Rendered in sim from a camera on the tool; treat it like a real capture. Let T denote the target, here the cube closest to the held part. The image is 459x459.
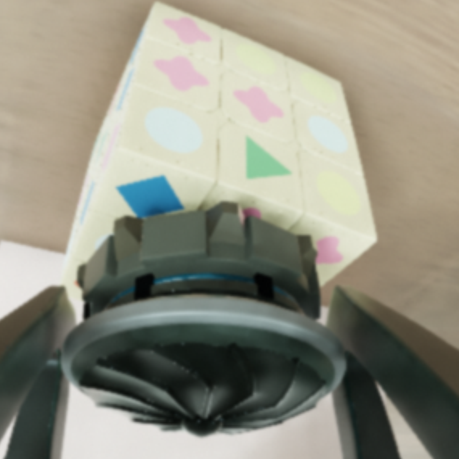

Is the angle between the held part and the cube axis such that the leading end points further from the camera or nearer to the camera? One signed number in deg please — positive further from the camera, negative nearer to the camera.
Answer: 0
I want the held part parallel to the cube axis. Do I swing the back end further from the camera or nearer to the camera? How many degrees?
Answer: 0 degrees
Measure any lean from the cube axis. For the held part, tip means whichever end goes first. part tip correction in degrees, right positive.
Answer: 4
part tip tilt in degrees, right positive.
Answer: -4
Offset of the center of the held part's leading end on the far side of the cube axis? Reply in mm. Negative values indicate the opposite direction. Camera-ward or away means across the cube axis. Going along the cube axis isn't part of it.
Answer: -7
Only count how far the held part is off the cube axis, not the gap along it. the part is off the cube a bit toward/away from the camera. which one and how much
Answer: toward, 7 mm
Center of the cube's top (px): (200,272)
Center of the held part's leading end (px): (201,278)
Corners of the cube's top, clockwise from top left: (116,147), (380,241), (249,345), (55,295)
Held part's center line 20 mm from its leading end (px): (202,369)
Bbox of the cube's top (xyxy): [55, 147, 380, 345]
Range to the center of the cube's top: 11.2 cm
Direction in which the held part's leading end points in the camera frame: [-0.01, -0.81, 0.59]
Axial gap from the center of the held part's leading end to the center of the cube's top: 6 mm
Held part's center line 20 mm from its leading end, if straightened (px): (196,369)
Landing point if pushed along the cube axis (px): (202,255)
